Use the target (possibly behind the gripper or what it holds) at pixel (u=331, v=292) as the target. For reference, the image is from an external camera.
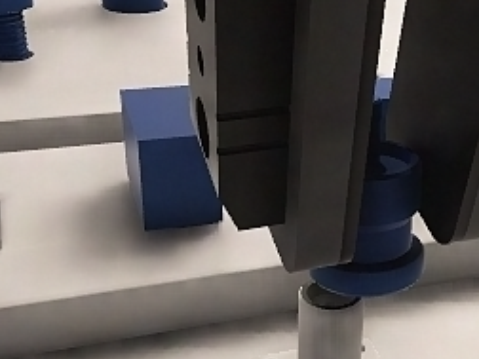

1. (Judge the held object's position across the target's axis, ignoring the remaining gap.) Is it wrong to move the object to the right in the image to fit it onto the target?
Yes
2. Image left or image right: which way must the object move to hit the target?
Image left
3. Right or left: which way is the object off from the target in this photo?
It's off to the right.
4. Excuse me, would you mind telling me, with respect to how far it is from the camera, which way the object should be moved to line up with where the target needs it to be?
Nearer the camera
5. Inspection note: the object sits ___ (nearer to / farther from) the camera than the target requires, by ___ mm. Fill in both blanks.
Farther from, 1.4 mm
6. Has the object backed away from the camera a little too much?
Yes
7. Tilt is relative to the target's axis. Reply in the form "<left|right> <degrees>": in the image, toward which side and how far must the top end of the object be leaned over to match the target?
right 2.9
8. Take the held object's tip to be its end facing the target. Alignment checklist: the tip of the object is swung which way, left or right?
right
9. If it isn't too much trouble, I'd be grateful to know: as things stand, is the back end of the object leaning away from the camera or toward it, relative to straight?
Away
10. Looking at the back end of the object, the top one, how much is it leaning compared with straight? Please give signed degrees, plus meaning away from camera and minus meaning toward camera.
+3.9°
